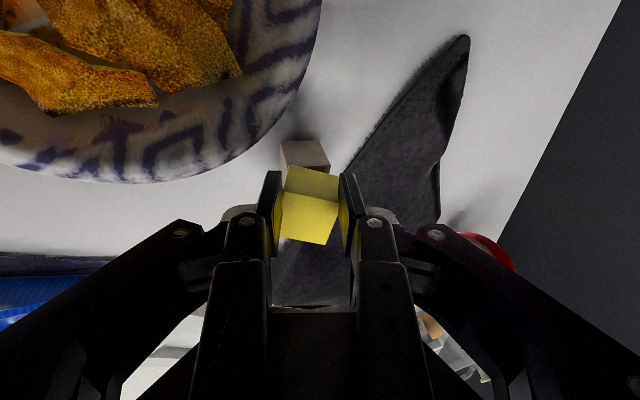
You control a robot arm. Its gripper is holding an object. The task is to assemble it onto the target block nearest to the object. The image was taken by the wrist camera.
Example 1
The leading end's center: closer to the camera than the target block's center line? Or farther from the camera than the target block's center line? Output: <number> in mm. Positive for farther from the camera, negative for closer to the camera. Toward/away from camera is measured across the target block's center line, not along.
1
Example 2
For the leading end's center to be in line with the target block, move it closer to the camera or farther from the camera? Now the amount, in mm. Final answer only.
Closer, 1 mm
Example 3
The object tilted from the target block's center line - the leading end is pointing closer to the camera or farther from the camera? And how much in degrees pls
Farther, 14.7 deg
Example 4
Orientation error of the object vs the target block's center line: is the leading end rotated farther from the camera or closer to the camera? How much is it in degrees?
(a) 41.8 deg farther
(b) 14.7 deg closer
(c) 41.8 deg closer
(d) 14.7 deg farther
d
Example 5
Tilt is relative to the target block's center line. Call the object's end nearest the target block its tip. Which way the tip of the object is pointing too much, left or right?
It points too much to the right.
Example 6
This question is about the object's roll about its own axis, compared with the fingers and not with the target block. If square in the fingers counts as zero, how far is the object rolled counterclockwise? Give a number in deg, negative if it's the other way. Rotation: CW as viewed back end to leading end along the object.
-14.8
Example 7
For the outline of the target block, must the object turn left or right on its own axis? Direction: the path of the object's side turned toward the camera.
Left
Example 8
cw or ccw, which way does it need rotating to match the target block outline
ccw
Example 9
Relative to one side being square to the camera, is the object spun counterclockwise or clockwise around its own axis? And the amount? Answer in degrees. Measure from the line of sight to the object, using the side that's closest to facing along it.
Clockwise, 14.7 deg
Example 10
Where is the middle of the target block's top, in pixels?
(308, 180)
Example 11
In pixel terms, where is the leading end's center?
(307, 190)
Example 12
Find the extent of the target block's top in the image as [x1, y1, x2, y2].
[284, 165, 331, 196]
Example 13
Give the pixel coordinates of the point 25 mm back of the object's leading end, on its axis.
(307, 216)
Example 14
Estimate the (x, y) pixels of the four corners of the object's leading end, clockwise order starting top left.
(288, 163), (339, 175), (324, 214), (278, 205)
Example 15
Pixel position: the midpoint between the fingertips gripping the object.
(310, 188)
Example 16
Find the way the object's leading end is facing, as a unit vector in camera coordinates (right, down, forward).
[-0.04, -0.55, 0.83]
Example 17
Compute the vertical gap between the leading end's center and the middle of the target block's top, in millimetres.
7 mm
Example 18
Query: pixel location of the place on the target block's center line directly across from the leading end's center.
(311, 188)
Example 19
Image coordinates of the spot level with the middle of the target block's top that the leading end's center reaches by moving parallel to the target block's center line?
(305, 183)
